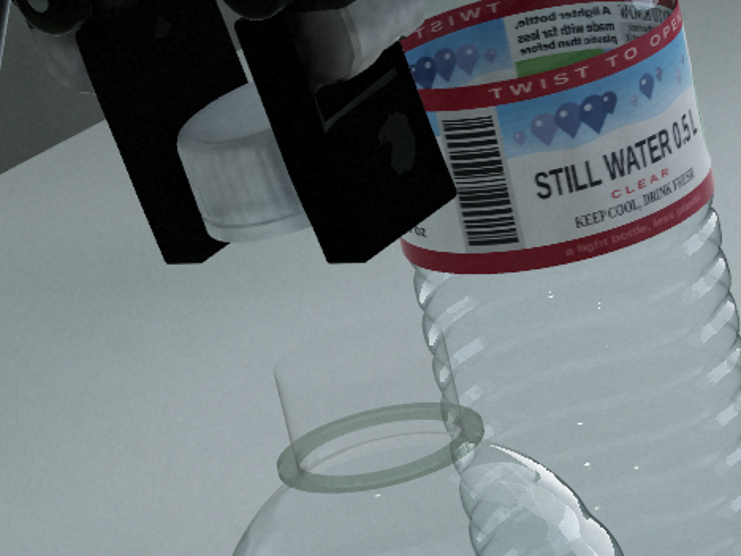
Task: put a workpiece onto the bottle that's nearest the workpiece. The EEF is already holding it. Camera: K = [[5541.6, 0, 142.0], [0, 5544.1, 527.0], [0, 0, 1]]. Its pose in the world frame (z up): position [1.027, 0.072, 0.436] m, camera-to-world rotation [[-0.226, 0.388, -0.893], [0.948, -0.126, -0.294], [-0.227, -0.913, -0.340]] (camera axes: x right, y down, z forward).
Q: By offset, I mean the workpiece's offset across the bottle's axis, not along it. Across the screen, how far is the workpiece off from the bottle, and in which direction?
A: 3 mm to the left
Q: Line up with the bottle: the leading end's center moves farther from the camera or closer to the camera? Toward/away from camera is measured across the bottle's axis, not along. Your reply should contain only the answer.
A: Closer
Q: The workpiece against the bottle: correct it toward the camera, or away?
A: toward the camera
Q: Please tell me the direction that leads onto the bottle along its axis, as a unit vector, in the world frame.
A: [0.00, 0.00, -1.00]
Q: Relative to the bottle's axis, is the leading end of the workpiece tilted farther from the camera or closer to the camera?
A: Farther
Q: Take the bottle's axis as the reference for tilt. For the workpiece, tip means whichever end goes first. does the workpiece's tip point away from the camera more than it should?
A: yes
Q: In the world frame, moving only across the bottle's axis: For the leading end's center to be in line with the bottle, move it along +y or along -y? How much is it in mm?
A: +y, 6 mm
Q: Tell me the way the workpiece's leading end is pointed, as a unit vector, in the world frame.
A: [-0.06, 0.11, -0.99]
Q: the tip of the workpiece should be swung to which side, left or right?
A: left
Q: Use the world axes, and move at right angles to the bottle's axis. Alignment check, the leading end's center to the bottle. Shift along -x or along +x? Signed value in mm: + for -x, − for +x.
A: -10
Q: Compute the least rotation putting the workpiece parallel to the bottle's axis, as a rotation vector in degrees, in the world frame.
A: [-6, -4, 0]
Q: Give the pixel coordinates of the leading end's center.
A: (300, 195)
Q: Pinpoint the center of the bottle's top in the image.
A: (378, 441)
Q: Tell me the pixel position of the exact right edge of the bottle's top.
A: (482, 417)
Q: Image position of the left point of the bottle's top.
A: (275, 465)
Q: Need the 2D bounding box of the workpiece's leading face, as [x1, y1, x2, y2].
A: [206, 149, 395, 242]
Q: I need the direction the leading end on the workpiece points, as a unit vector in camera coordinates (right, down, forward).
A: [0.35, 0.87, 0.36]
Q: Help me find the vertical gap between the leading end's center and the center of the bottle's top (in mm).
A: 34 mm
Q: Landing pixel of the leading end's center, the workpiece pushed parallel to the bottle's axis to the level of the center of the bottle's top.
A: (352, 420)
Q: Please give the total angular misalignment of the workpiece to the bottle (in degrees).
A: 7°
